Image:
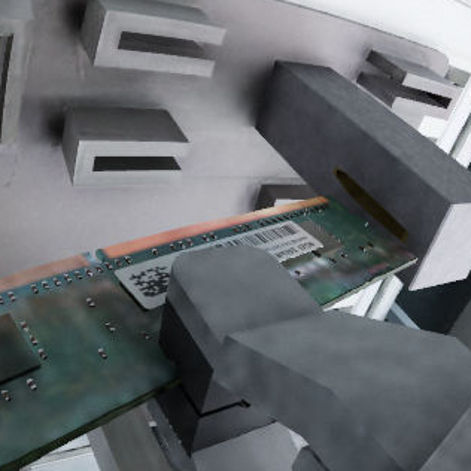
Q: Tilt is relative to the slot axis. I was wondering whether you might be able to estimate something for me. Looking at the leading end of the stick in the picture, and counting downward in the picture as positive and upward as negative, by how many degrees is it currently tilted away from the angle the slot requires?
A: -7°
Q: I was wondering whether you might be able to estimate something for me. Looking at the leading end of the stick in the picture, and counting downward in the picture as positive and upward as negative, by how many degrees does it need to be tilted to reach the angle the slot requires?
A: +7°
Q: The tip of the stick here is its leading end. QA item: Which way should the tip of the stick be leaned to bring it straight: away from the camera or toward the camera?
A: The tip should be leaned 16° toward the camera.
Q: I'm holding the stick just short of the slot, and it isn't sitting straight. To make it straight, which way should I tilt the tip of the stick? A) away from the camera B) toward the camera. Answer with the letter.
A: B
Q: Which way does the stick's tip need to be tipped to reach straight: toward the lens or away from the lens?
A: Toward the lens, by 16°.
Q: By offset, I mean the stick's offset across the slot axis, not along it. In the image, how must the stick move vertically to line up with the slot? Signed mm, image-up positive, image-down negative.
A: +7 mm
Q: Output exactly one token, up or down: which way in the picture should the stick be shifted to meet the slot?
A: up
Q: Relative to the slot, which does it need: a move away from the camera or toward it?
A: away
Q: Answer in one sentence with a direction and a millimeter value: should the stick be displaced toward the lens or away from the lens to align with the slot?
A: It should be displaced 7 mm away from the lens.
